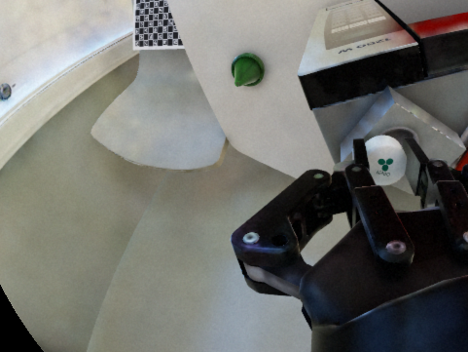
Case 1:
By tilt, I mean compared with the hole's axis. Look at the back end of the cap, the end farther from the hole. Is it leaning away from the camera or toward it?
Toward it

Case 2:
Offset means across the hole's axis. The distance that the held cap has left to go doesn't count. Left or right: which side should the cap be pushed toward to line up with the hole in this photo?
right

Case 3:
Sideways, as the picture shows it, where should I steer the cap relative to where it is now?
Further right

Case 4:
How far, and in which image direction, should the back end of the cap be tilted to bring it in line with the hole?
4° to the left

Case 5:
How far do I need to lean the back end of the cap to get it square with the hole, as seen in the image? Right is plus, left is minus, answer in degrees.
-4°
